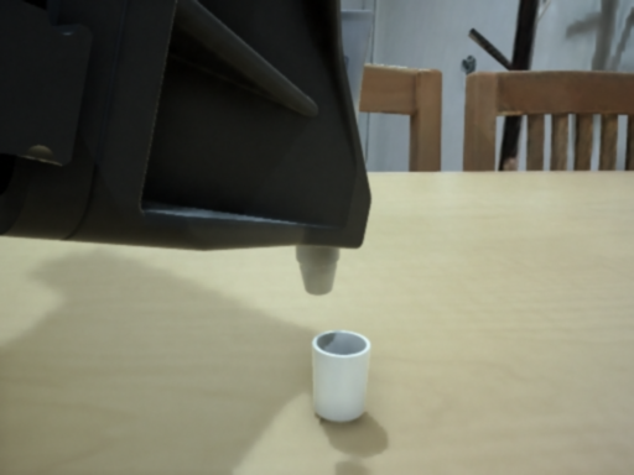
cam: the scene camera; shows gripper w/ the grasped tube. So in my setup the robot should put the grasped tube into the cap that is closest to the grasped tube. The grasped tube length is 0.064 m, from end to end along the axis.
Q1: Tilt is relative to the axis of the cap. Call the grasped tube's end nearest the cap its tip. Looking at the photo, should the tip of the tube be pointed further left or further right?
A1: It should be pointed further left.
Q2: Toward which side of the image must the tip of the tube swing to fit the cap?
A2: Left
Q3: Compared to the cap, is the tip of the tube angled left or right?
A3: Right.
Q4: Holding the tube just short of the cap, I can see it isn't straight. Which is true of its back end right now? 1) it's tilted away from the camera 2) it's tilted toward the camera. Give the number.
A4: 2
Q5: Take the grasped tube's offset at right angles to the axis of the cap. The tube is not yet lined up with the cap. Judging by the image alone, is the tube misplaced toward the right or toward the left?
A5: Toward the left
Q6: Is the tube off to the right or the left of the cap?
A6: It's off to the left.
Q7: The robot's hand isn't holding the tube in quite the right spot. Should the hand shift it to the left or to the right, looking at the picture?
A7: It should shift it to the right.
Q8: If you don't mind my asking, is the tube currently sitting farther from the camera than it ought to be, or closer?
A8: closer
